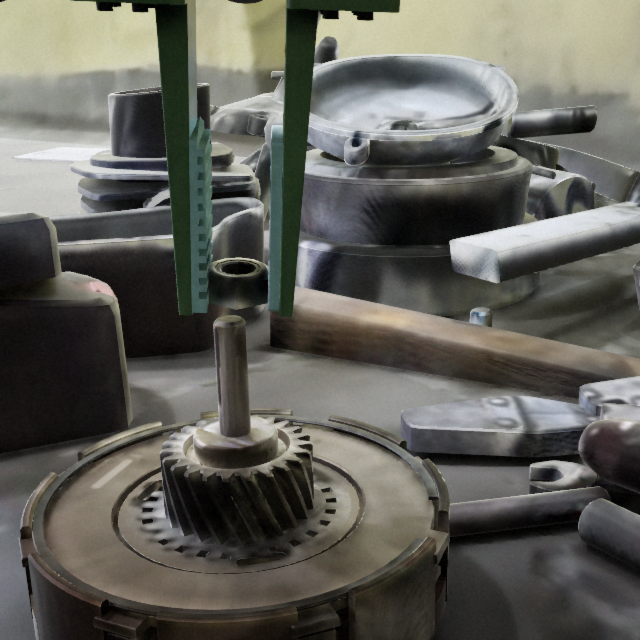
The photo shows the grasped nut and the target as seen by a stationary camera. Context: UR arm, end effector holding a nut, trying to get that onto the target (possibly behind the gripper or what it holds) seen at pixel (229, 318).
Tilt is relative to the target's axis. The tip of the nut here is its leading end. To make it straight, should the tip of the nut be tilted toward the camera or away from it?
The tip should be tilted 7° toward the camera.

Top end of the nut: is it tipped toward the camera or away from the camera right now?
toward

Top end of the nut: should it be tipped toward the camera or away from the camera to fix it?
away

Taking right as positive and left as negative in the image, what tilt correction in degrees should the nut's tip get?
3°

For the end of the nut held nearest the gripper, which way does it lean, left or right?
right

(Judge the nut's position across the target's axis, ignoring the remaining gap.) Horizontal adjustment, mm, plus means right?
-2.7 mm

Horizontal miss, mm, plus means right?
2.7 mm

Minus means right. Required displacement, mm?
2.7 mm
